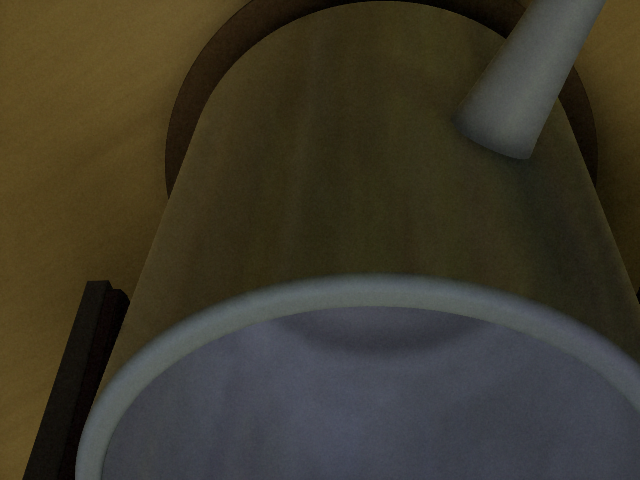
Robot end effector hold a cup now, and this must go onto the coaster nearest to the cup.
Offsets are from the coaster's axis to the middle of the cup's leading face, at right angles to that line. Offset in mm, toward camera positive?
0.9 mm
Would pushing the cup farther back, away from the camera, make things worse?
No
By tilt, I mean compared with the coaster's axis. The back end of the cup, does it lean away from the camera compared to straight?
Yes
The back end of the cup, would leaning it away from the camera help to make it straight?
No
